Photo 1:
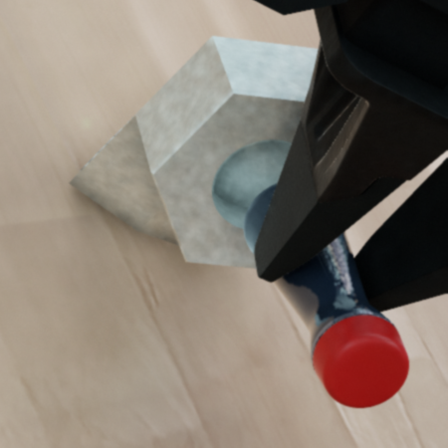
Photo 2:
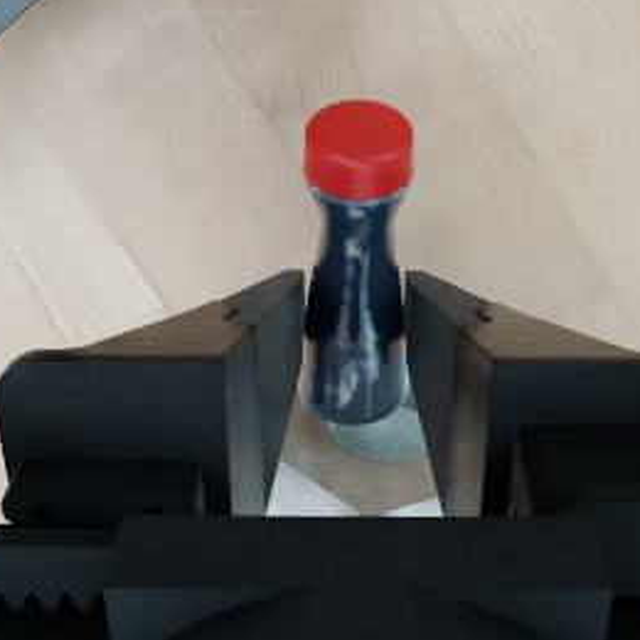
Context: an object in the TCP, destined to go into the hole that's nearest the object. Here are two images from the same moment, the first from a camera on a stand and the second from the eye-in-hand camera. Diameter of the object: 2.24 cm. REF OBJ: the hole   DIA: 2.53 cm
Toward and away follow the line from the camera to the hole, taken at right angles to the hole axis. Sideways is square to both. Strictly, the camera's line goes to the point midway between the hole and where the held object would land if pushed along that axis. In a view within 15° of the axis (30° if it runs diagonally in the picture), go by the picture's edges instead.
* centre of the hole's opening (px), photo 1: (265, 186)
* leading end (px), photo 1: (289, 220)
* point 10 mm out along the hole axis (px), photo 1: (274, 209)
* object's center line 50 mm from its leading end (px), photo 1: (350, 339)
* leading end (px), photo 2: (352, 384)
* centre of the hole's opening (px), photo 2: (388, 414)
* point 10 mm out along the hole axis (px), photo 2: (389, 378)
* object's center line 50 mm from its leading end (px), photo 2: (357, 189)
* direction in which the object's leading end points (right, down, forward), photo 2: [-0.02, 0.72, 0.69]
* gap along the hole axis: 6 mm
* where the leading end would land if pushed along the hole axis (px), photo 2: (352, 404)
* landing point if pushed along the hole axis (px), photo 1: (284, 206)
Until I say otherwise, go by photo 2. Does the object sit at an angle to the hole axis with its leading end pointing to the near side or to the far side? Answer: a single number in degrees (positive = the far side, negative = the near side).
5
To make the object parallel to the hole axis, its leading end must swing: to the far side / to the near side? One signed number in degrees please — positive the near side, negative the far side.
5
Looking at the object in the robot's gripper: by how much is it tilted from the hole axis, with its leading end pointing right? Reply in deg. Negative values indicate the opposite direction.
-1
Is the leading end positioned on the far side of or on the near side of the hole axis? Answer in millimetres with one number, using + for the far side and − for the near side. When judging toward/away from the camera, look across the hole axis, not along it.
3
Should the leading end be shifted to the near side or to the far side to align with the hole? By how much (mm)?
near side, 3 mm
